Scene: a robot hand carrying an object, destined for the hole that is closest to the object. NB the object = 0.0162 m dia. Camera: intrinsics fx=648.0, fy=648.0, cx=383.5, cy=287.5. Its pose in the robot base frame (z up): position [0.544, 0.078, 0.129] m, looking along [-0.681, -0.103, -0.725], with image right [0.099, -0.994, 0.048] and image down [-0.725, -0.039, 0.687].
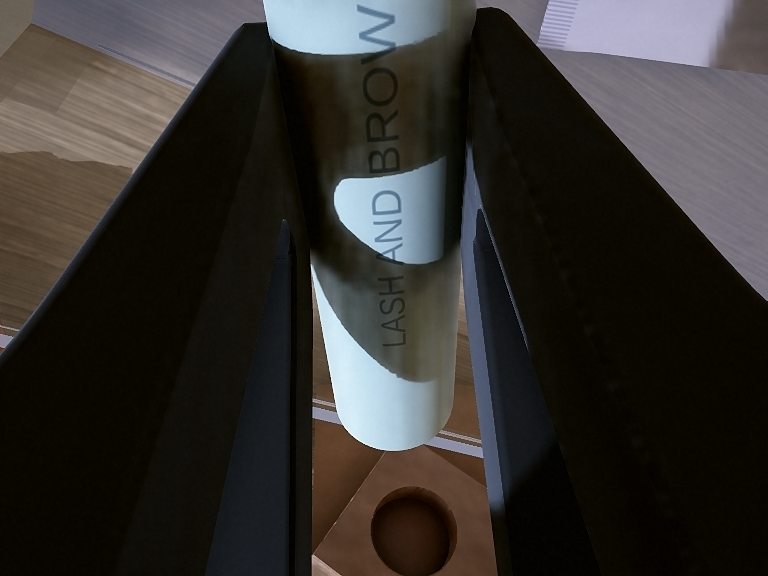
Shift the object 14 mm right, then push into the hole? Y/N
No. Tilt the object's tail end 9 degrees right and 7 degrees down in the image, pivoting on its leading end. Then make that move, and guide it straight in.
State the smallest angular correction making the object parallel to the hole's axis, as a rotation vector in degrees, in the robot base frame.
[2, -7, -8]
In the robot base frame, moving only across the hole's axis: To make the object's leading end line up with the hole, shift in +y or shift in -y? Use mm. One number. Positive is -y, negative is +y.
14
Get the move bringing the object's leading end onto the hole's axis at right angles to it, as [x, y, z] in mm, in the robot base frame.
[0.1, -14.4, -0.3]
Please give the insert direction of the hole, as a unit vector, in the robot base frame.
[-0.97, 0.00, -0.23]
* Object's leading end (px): (394, 398)
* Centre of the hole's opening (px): (414, 530)
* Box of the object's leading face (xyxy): [336, 350, 453, 452]
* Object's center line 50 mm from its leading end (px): (374, 76)
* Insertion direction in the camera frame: [-0.11, 0.55, 0.83]
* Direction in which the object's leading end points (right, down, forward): [0.04, 0.65, 0.76]
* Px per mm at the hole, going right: 4.1
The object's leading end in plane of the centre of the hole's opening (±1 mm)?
No
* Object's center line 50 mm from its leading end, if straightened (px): (475, 127)
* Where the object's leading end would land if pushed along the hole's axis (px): (354, 531)
